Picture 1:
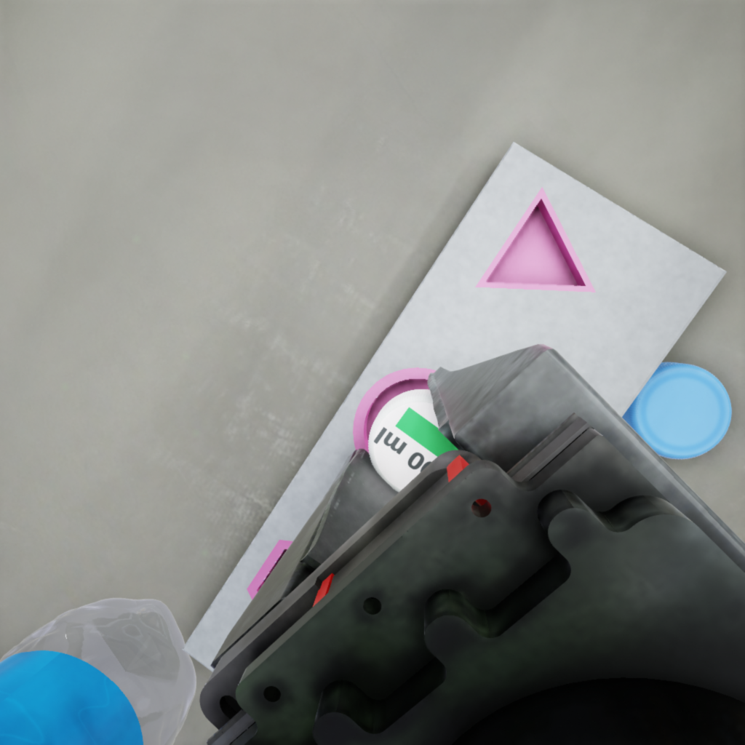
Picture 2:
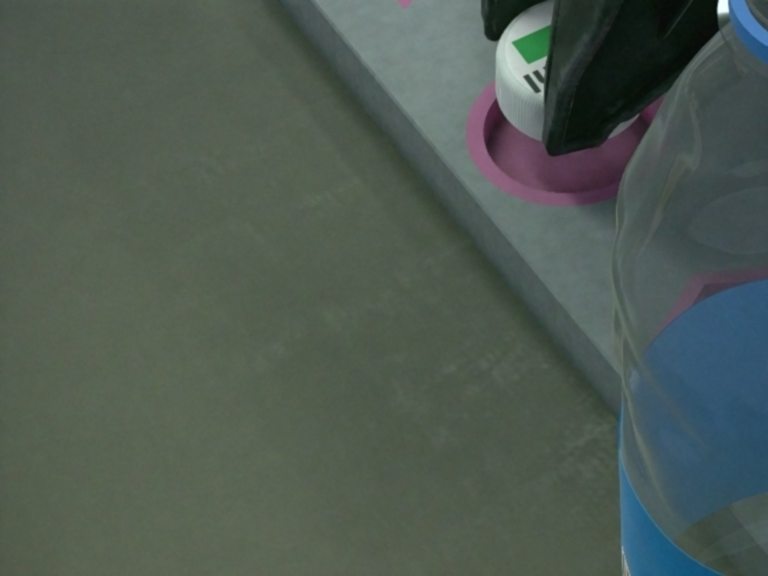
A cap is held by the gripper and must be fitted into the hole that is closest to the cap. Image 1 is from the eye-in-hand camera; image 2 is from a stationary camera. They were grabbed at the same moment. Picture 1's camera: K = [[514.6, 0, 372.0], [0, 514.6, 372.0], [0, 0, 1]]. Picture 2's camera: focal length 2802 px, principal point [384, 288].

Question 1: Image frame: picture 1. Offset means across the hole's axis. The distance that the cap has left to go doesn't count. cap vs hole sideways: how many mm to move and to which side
2.0 mm, left
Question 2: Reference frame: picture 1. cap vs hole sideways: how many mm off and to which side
2.0 mm, right
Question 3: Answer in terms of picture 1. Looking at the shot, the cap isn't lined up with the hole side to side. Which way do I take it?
Left
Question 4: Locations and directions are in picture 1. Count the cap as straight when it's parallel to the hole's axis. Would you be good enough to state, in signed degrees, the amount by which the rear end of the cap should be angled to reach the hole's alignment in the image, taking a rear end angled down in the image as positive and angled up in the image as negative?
-3.2°
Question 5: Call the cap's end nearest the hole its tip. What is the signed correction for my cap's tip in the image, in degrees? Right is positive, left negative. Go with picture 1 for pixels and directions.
-1.9°
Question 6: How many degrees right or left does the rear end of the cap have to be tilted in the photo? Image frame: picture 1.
1.9° right.
